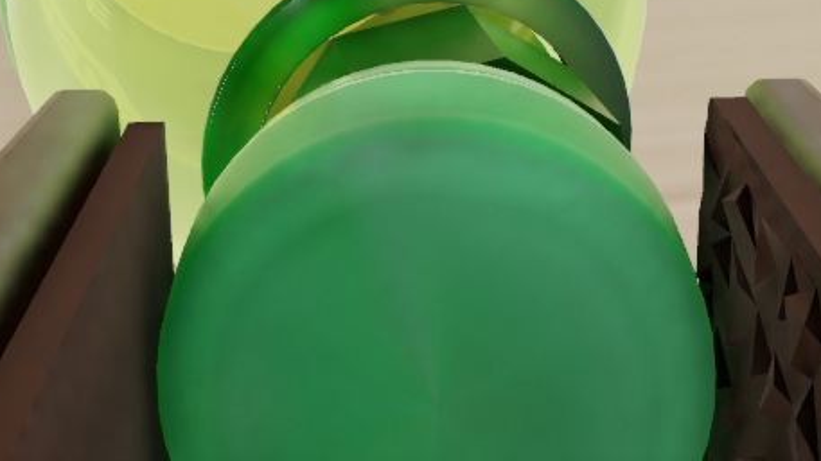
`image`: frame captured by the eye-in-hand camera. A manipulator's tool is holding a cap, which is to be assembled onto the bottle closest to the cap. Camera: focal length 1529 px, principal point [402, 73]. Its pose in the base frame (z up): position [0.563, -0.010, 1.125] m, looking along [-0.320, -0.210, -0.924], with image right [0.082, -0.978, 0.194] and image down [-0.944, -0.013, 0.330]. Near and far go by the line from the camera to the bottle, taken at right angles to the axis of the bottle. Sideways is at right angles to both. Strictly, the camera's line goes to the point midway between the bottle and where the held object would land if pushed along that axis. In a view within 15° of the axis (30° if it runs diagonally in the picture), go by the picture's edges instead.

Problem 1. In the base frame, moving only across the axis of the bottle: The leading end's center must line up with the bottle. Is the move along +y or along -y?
-y
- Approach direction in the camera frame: [-0.19, -0.33, 0.92]
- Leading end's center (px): [432, 291]
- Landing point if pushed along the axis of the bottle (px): [409, 241]
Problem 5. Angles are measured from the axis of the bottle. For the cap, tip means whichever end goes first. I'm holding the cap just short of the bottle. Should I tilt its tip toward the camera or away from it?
Toward the camera.
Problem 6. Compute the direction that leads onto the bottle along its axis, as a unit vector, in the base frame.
[0.00, 0.00, -1.00]
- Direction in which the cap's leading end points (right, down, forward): [0.01, -0.24, 0.97]
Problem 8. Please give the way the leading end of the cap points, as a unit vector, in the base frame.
[-0.08, -0.21, -0.97]
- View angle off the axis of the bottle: 29°
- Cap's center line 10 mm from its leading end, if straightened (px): [471, 376]
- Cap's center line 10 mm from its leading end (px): [435, 361]
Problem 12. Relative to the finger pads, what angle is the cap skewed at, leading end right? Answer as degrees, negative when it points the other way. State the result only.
1
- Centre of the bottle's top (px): [465, 235]
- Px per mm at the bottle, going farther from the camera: 13.4
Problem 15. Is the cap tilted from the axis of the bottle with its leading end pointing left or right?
Right
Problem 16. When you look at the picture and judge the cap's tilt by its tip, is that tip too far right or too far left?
The tip is too far right.
